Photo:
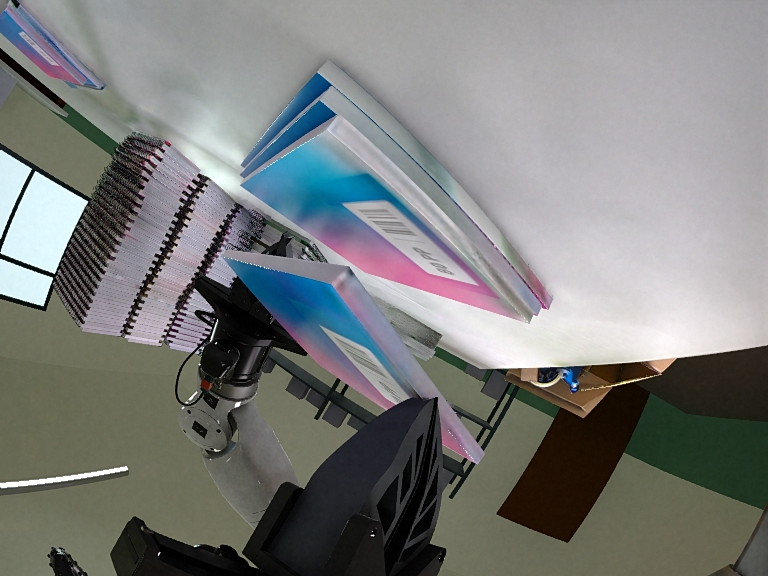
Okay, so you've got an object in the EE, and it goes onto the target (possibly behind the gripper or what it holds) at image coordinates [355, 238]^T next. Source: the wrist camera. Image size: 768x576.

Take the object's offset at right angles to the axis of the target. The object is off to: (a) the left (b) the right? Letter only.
b
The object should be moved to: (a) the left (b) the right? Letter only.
a
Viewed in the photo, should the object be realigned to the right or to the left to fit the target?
Left
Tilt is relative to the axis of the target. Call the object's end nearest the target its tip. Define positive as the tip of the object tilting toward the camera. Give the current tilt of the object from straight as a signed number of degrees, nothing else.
-13.9
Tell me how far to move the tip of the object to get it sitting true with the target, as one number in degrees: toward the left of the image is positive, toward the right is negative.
13.6°
